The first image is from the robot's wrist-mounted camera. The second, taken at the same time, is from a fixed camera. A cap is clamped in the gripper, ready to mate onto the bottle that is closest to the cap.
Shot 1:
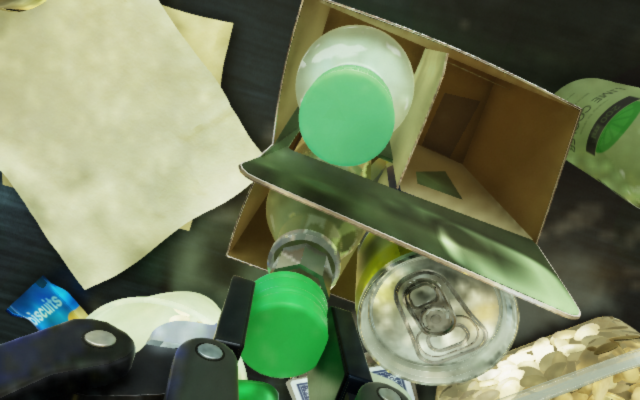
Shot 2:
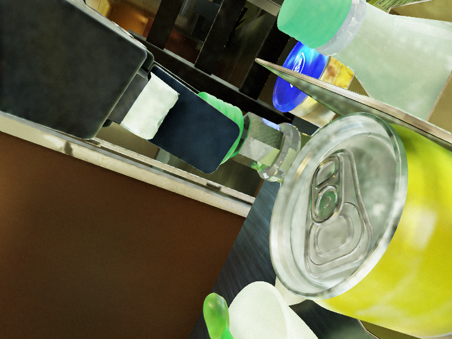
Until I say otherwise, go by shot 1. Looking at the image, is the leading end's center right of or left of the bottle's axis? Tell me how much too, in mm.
2.2 mm left

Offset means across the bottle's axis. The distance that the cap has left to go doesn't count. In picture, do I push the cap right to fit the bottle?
Yes

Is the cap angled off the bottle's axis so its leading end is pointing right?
No

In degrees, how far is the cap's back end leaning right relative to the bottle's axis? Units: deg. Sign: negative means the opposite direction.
7

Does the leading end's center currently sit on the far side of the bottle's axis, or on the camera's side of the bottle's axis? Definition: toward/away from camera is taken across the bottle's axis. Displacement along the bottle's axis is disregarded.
Far side

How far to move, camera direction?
3.1 mm toward the camera.
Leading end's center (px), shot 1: [285, 304]
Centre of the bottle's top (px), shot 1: [296, 293]
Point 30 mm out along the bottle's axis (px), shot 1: [278, 357]
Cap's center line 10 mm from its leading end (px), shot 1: [283, 325]
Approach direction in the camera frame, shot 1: [0.10, -0.35, 0.93]
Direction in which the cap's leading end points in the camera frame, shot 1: [-0.02, -0.37, 0.93]
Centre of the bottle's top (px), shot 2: [239, 135]
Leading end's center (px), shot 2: [228, 138]
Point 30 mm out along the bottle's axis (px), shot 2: [170, 104]
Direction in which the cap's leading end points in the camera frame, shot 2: [0.84, 0.34, 0.42]
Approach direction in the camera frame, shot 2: [0.88, 0.36, 0.30]
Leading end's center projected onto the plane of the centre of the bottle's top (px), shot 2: [234, 141]
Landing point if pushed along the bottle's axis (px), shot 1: [287, 299]

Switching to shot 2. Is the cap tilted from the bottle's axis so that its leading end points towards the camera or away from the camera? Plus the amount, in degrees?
7 degrees away
